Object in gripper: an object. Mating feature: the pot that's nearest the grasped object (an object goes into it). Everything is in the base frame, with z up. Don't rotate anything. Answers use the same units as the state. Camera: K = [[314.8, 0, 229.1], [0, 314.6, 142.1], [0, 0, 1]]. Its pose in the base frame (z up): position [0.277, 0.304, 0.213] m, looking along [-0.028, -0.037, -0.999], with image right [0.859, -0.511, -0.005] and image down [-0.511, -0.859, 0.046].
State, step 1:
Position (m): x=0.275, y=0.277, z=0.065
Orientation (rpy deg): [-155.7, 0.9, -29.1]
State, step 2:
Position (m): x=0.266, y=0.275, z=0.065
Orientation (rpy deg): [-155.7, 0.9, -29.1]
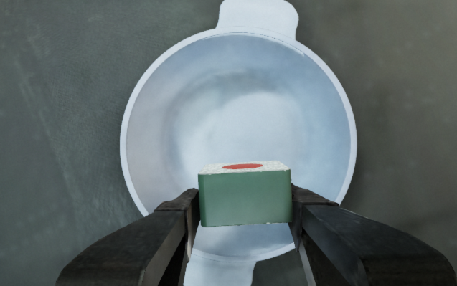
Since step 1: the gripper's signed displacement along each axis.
x=-0.009, y=-0.002, z=0.000

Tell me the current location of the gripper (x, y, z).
x=0.266, y=0.275, z=0.065

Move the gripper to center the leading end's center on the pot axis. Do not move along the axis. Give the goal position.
x=0.273, y=0.292, z=0.065
